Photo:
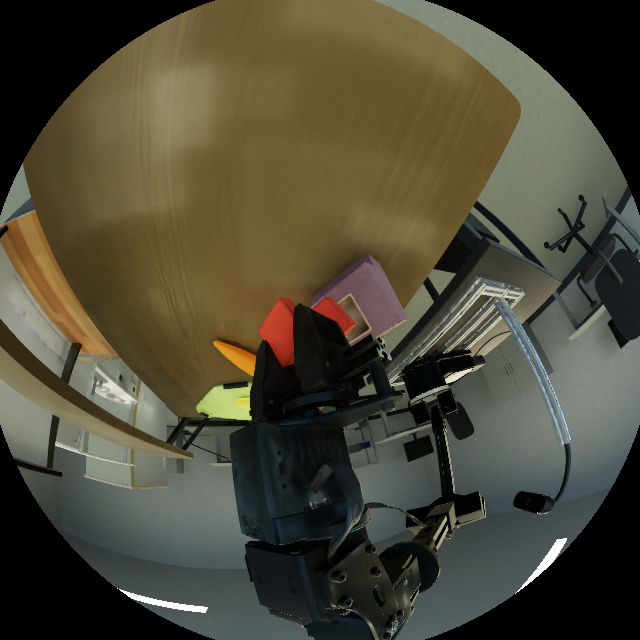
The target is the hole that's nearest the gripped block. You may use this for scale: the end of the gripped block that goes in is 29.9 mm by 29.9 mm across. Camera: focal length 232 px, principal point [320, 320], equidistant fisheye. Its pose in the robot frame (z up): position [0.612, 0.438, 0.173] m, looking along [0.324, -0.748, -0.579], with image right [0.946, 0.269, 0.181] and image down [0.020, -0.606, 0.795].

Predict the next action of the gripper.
Swing the gripped block's rear end 3° up in the image, pivoting on its leading end. Turn it 12° clockwise, as seen from its rear end. Shift the gripped block 3.7 mm away from the camera. Then push it straight in.

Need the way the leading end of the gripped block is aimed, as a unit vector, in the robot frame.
[0.80, -0.39, -0.45]

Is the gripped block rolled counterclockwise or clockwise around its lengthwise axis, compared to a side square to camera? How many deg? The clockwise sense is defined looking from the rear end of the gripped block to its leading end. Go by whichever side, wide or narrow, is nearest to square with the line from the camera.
counterclockwise, 33°

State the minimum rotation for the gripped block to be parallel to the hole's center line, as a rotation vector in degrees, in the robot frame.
[-2, -2, -2]

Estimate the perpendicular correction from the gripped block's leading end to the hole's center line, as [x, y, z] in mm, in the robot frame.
[-2.1, -2.9, -1.2]

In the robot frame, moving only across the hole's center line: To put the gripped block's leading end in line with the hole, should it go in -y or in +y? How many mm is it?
-y, 2.9 mm
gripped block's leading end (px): [332, 322]
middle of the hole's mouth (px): [345, 322]
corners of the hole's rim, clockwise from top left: [322, 316], [350, 295], [369, 328], [340, 348]
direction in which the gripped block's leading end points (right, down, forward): [0.57, -0.10, 0.81]
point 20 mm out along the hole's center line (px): [333, 323]
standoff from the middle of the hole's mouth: 26.8 mm
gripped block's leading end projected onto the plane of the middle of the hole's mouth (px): [348, 321]
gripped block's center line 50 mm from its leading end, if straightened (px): [289, 327]
